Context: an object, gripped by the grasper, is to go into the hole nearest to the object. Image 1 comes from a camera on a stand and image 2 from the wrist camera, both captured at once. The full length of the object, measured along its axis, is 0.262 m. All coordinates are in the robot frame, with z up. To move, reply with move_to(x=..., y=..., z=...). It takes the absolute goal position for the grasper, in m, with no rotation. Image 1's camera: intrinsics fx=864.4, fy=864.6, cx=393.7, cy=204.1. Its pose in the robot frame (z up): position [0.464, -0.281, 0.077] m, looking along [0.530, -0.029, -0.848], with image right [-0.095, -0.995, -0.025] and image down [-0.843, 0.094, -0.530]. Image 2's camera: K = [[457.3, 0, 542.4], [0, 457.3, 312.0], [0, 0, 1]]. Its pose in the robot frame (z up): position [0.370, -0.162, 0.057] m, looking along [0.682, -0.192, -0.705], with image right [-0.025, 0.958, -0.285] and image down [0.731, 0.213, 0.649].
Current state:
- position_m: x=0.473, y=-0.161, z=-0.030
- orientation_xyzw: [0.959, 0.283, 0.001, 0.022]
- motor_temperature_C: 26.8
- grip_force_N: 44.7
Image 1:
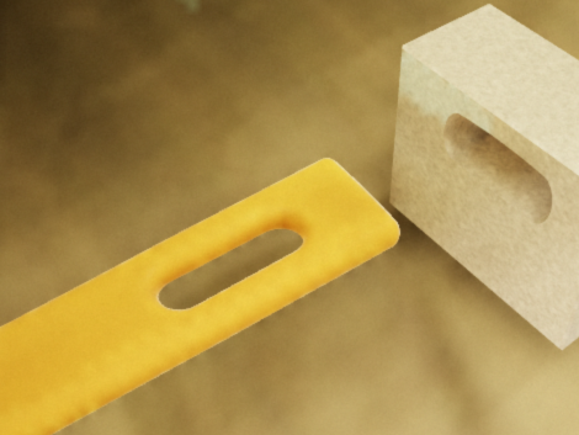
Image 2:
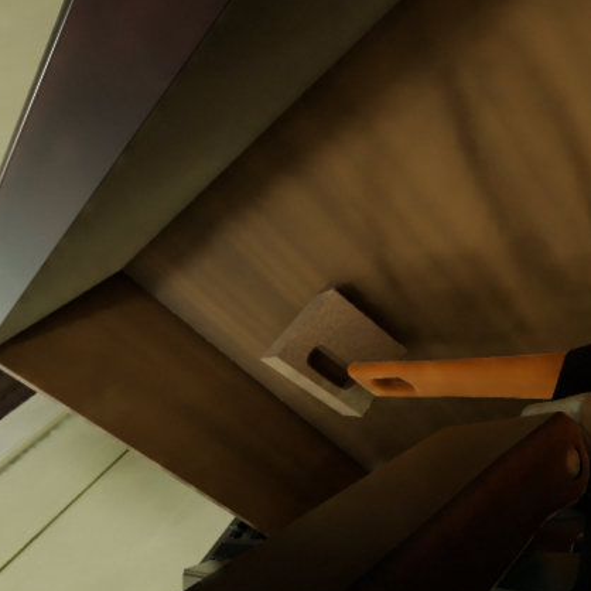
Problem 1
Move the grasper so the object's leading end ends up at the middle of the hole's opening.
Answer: move_to(x=0.481, y=-0.186, z=-0.037)
